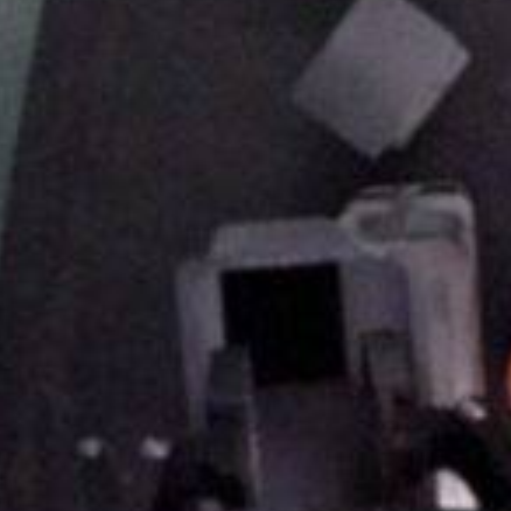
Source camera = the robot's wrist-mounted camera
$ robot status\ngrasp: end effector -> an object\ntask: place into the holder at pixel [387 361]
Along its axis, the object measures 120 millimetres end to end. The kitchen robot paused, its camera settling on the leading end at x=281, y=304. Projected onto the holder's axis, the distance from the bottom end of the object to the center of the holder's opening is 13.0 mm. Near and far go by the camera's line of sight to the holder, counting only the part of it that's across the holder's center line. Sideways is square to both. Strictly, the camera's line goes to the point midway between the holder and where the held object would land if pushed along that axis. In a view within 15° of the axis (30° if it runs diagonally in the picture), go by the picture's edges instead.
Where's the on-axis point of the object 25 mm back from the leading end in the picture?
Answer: x=286, y=317

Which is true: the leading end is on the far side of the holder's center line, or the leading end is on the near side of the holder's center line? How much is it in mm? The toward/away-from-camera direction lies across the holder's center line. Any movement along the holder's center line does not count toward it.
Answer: 5.0 mm to the near side

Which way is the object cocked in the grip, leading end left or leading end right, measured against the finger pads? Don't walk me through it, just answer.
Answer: Left

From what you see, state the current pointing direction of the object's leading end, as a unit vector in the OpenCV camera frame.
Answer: [-0.07, 0.11, 0.99]

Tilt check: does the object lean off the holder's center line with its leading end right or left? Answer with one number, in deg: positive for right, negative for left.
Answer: -11

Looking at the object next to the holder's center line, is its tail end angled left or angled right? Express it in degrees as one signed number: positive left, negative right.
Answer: -11

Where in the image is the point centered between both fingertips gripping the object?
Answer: x=306, y=376

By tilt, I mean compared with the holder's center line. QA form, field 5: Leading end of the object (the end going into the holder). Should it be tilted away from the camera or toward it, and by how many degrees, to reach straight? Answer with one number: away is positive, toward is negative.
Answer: -11°

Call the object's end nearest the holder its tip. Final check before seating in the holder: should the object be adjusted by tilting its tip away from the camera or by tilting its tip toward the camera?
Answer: It should be adjusted by tilting its tip 11° toward the camera.

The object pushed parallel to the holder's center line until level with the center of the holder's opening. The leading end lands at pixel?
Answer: x=289, y=295
